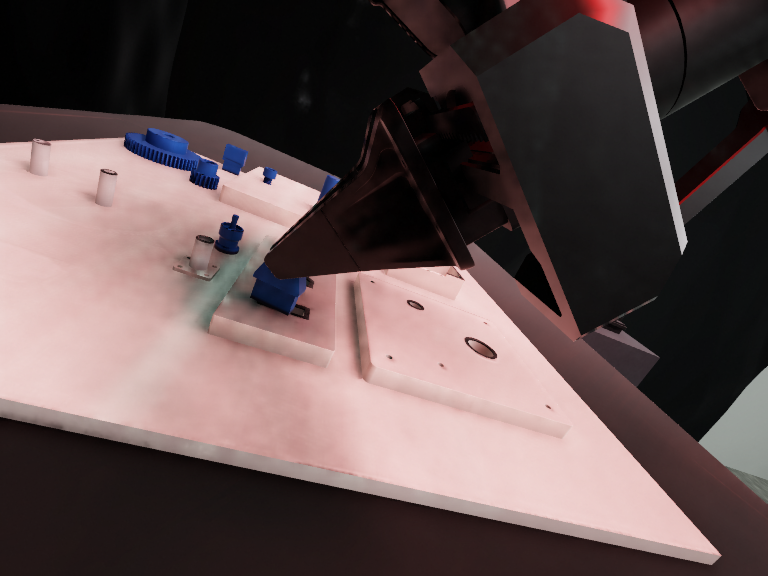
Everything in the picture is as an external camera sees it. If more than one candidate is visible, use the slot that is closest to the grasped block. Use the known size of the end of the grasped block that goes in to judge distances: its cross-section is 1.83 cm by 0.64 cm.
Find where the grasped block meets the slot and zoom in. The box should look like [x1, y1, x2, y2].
[200, 230, 340, 370]
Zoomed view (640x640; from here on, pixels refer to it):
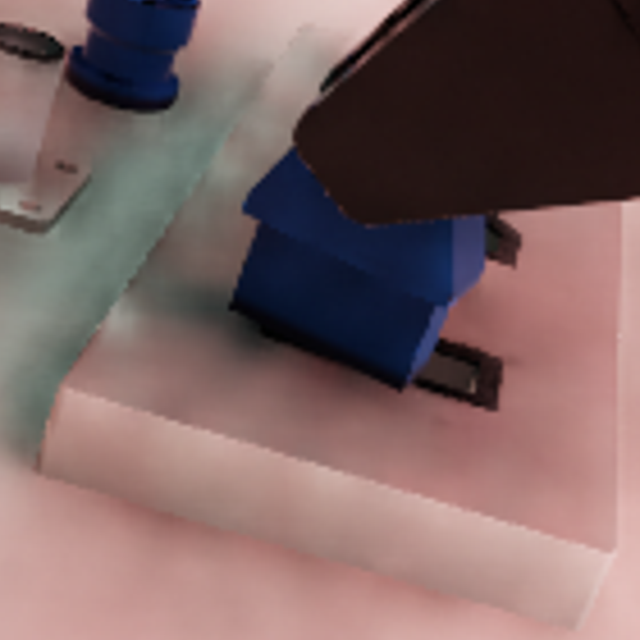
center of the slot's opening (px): [383, 347]
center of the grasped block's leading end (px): [328, 339]
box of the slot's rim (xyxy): [279, 299, 481, 395]
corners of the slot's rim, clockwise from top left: [293, 299], [481, 361], [475, 395], [279, 331]
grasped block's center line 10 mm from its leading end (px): [362, 251]
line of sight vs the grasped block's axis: 63°
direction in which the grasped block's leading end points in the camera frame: [-0.41, 0.86, 0.31]
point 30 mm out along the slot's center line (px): [484, 78]
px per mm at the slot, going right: 10.3
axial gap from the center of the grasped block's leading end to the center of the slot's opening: 1.0 mm
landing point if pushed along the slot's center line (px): [325, 348]
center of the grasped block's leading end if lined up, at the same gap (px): [387, 338]

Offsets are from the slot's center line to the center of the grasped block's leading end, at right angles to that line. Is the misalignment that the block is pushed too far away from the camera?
No

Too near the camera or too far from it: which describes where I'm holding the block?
Too near the camera.

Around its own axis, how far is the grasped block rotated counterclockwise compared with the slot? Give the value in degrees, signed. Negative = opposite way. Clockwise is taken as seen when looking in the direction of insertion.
-15

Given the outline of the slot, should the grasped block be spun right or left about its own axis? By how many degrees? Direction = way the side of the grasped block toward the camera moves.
right, 15°

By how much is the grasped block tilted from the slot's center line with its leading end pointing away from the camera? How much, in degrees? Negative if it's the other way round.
0

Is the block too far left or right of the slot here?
left

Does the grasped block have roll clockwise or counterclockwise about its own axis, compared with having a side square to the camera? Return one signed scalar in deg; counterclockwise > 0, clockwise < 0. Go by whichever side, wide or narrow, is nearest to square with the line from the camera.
-15

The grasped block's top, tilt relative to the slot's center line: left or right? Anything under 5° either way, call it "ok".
ok
